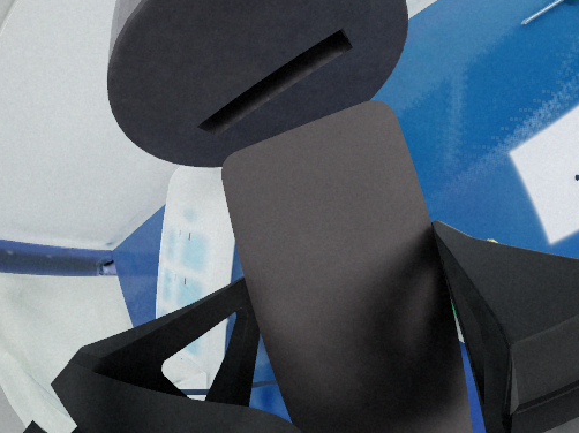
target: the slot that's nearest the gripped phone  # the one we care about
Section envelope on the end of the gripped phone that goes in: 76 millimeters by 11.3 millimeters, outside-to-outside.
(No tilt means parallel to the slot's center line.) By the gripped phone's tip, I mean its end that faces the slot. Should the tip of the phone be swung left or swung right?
It should be swung left.
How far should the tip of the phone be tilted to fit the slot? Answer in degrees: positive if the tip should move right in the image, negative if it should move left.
-9°
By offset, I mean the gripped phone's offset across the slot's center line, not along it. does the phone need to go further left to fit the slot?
yes
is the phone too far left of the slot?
no
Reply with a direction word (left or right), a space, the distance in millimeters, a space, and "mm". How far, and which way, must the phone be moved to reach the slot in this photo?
left 3.1 mm
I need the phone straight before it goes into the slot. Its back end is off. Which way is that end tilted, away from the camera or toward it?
Away from the camera.
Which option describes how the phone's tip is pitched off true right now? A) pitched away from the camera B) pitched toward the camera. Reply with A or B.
B
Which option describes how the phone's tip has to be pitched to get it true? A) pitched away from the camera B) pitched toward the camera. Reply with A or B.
A
